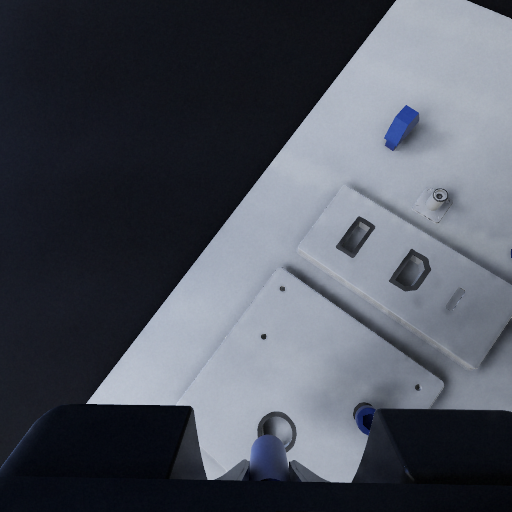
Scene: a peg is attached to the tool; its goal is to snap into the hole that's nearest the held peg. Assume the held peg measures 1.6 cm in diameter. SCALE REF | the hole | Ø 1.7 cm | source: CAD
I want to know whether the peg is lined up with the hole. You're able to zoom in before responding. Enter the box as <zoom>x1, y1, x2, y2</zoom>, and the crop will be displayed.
<zoom>220, 400, 320, 500</zoom>
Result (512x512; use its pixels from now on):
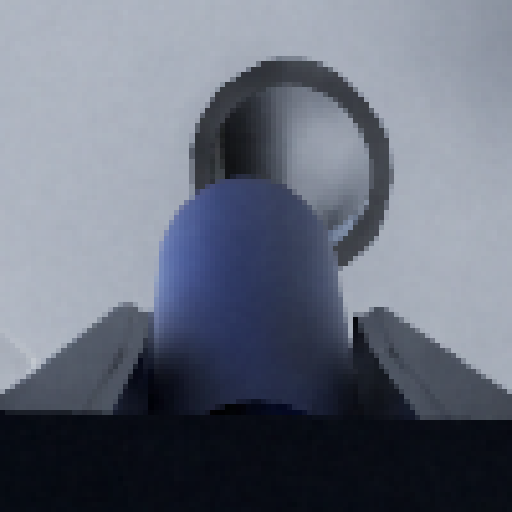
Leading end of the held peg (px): (246, 271)
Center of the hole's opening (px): (290, 170)
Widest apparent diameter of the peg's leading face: 193 px
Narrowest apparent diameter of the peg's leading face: 179 px
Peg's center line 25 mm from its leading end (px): (251, 386)
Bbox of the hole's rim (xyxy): [212, 84, 370, 257]
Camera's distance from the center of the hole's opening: 22.8 cm
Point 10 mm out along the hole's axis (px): (280, 192)
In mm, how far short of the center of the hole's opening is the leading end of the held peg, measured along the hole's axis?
Hard to tell when looking along the axis: about 18 to 42 mm. A side view would settle it.
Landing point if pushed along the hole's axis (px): (290, 176)
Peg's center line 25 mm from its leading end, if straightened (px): (204, 362)
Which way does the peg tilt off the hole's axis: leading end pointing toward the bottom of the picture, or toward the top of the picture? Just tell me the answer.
Up
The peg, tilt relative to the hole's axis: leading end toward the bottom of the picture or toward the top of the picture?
Up
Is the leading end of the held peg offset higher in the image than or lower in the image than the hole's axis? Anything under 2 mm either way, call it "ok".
ok
